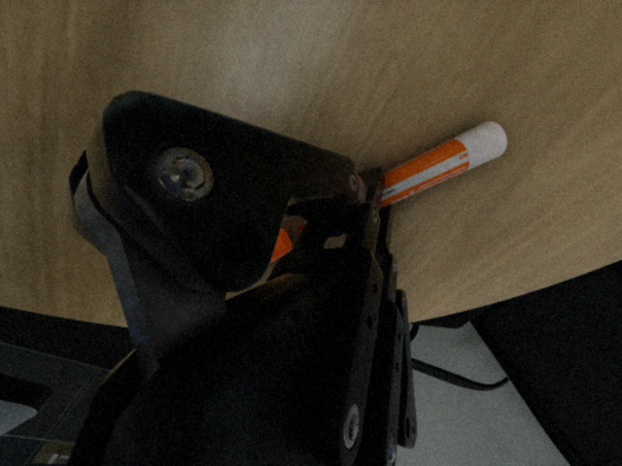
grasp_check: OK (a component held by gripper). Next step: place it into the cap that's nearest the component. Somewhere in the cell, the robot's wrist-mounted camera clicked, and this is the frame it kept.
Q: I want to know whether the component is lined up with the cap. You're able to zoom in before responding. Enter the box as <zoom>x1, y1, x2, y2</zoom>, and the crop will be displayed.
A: <zoom>230, 200, 330, 300</zoom>
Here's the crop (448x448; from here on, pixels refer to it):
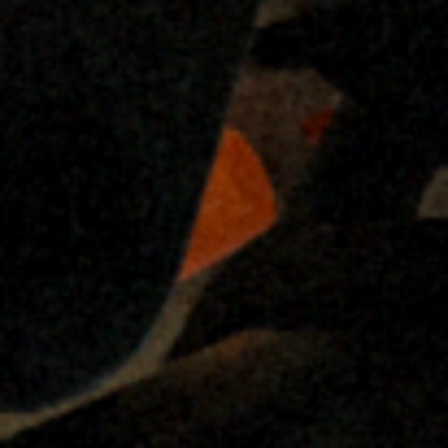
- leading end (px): (303, 137)
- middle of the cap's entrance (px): (249, 176)
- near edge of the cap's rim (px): (235, 182)
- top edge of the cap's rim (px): (228, 133)
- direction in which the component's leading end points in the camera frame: [-0.89, 0.42, 0.19]
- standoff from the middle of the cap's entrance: 8.7 mm
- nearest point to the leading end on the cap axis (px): (305, 149)
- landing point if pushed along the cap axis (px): (248, 163)

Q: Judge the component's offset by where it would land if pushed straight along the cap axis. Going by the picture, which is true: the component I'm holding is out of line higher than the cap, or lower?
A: higher
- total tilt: 1°
